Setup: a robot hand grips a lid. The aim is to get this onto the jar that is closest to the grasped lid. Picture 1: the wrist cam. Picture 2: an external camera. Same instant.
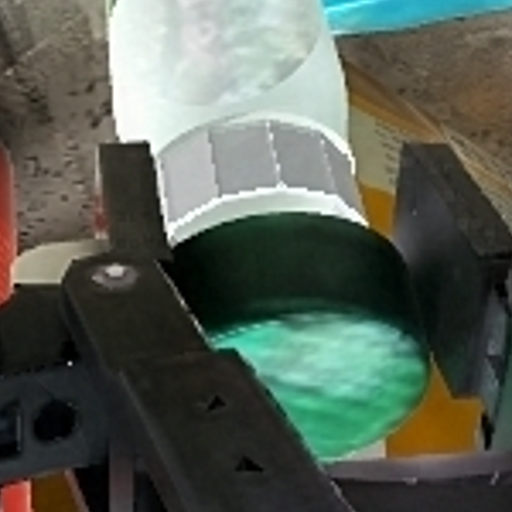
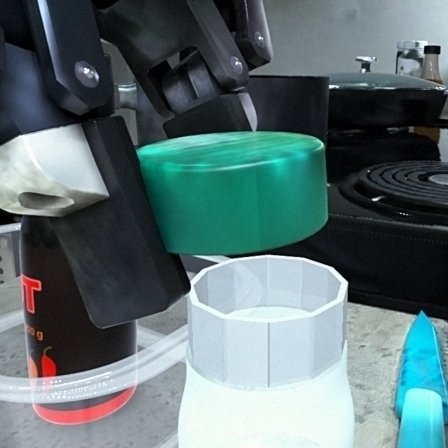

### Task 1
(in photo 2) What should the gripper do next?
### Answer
Swing the lid's rear end 3.1 degrees to the right, pivoting on its leading end. Move the lid 0.0074 m to the right and 0.0025 m toward the viewer. Then slide it straight on.
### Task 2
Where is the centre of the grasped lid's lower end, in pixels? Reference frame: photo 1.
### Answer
(271, 303)
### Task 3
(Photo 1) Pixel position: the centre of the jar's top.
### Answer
(260, 259)
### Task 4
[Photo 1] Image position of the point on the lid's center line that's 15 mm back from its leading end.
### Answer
(286, 387)
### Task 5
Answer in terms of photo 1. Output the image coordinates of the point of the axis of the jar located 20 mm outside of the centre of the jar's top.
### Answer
(280, 364)
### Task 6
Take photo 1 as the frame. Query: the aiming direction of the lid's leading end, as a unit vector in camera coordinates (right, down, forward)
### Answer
[-0.07, -0.65, 0.76]
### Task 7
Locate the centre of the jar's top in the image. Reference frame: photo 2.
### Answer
(268, 283)
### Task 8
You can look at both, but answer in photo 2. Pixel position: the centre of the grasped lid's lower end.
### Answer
(234, 222)
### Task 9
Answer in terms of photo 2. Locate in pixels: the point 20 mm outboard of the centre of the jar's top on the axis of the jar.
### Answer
(268, 198)
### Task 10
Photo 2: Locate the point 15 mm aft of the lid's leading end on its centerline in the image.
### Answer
(230, 156)
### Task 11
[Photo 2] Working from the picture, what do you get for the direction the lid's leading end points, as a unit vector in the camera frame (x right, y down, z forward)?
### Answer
[0.03, 0.98, 0.22]
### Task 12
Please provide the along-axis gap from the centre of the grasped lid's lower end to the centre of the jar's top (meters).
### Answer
0.0139 m
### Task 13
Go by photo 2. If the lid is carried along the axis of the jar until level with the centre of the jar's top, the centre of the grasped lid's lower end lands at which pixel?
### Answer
(235, 280)
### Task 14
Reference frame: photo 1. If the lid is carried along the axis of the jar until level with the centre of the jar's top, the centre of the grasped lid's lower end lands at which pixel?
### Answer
(257, 229)
